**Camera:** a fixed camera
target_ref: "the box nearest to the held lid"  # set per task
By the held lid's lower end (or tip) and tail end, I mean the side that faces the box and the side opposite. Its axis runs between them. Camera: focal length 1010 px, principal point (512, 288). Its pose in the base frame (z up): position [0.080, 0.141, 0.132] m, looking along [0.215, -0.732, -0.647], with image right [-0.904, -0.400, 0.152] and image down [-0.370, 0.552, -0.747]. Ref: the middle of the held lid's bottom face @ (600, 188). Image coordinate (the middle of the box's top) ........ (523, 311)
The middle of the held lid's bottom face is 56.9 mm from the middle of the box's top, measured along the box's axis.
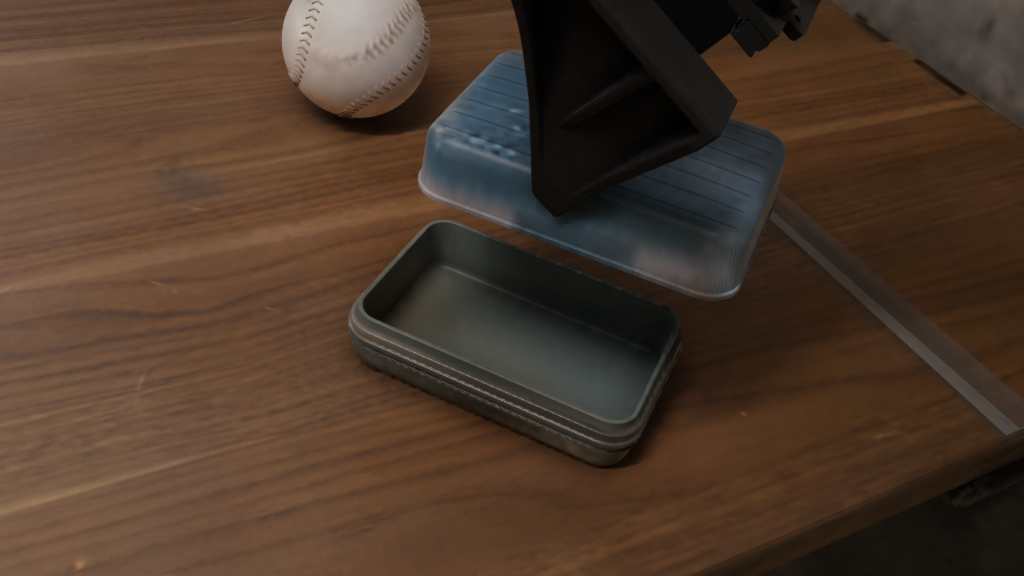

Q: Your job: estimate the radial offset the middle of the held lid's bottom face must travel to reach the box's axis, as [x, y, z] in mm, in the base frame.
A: [14.4, 15.4, 0.0]
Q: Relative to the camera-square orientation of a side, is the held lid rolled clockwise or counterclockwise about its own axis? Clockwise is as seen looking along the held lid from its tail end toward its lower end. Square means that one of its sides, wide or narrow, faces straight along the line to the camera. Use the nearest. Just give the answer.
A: Clockwise
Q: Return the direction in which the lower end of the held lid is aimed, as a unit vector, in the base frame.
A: [-0.02, -0.05, -1.00]
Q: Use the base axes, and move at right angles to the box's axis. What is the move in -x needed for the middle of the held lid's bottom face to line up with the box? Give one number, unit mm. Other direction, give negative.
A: -14.4
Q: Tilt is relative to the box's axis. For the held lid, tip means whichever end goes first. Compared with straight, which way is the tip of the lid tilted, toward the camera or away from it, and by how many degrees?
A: Away from the camera, 2.5°
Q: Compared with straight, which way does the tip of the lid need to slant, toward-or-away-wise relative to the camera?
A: Toward the camera
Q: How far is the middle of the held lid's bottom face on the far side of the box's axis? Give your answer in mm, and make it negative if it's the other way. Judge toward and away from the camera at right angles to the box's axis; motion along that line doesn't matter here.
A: 11.6
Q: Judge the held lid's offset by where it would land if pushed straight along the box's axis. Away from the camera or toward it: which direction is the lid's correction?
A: Toward the camera.
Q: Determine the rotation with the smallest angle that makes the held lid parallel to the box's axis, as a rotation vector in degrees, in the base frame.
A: [3, -1, 0]
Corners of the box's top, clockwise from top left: (436, 212), (687, 313), (630, 432), (346, 310)
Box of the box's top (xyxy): [346, 212, 687, 432]
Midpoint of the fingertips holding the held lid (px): (583, 144)
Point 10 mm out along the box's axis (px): (527, 292)
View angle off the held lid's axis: 53.8°
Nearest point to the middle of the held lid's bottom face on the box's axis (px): (548, 194)
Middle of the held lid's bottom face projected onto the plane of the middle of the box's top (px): (571, 303)
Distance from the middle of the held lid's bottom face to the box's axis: 21.1 mm
